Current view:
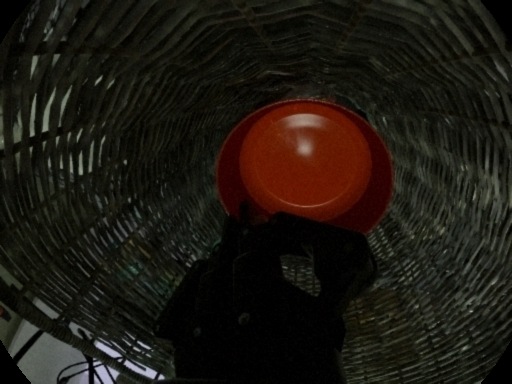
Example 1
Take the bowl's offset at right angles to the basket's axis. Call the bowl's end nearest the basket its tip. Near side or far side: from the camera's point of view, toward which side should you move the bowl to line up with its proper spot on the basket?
Far side

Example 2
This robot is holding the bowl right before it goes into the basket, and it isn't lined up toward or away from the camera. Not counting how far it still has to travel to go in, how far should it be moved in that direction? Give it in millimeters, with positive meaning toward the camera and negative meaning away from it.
-31.7 mm

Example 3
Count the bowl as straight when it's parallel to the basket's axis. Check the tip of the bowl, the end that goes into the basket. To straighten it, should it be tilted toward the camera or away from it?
Toward the camera

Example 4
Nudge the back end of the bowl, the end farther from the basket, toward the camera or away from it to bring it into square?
Away from it
